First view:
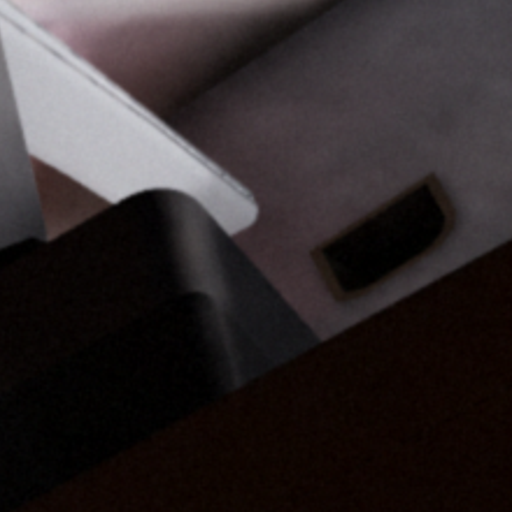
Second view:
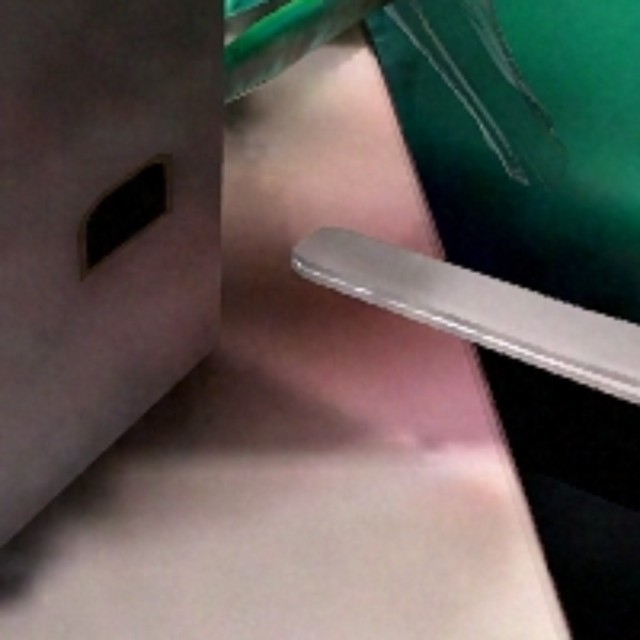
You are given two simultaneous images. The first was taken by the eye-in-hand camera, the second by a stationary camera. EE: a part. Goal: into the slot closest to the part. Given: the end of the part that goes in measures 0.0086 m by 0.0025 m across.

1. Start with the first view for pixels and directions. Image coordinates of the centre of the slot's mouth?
(386, 241)

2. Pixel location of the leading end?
(225, 226)

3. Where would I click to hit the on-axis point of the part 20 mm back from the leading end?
(135, 168)

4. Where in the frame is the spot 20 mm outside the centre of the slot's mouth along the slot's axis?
(306, 181)

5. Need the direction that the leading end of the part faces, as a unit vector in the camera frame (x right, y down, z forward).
[0.44, 0.28, 0.85]

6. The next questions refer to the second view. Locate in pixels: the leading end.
(307, 245)

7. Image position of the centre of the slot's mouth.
(127, 211)

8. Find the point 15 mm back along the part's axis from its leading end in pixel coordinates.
(458, 294)

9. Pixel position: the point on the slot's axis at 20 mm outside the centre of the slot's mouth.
(328, 284)

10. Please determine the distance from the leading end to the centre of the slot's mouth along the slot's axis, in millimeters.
12.8

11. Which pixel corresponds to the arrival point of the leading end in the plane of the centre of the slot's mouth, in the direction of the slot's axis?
(190, 203)

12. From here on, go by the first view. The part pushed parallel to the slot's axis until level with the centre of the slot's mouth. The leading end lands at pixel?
(279, 262)

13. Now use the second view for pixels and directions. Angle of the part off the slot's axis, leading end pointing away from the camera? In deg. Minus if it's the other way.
+1

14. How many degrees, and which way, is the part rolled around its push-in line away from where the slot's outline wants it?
6° clockwise.

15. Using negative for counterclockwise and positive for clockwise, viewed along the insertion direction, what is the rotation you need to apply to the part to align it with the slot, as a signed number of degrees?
-6°

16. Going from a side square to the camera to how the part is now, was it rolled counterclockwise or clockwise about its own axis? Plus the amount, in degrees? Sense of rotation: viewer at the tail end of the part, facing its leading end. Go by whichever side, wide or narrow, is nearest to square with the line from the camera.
29° counterclockwise

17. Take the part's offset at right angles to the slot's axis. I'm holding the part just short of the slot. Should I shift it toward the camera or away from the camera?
I should shift it toward the camera.

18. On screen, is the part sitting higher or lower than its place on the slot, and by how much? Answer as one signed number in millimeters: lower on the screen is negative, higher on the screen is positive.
+2.6 mm

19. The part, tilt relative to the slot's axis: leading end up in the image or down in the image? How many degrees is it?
1° down

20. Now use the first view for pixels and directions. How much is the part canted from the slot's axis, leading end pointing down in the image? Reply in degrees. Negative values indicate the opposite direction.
-1
